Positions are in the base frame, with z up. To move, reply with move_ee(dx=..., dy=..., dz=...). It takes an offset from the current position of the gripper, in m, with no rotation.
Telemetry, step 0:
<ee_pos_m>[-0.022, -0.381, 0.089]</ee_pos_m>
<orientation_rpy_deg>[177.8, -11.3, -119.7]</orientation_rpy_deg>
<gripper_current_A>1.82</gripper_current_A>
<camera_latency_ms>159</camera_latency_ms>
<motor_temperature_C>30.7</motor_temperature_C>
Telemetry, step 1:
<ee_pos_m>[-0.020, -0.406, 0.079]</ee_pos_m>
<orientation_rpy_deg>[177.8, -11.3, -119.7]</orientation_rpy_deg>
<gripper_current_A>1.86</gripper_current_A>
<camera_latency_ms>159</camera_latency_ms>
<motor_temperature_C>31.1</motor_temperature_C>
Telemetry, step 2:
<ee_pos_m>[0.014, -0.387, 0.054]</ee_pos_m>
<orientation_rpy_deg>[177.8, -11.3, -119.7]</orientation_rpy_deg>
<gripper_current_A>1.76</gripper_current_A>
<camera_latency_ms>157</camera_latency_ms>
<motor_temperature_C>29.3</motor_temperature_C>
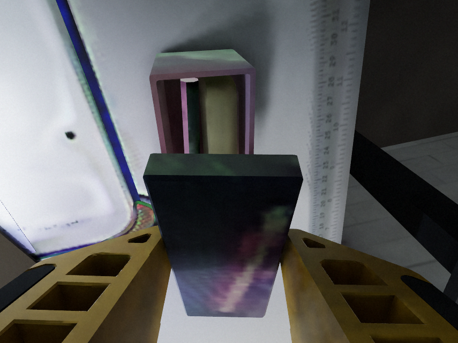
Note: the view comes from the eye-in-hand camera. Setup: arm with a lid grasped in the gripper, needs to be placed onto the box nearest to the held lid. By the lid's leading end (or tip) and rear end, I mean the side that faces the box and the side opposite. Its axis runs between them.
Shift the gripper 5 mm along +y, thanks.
move_ee(dx=0.000, dy=0.005, dz=0.000)

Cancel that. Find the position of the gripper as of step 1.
[-0.020, -0.406, 0.079]

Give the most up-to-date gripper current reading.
1.76 A

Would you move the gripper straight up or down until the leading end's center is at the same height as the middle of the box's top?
move_ee(dx=0.000, dy=0.000, dz=-0.016)
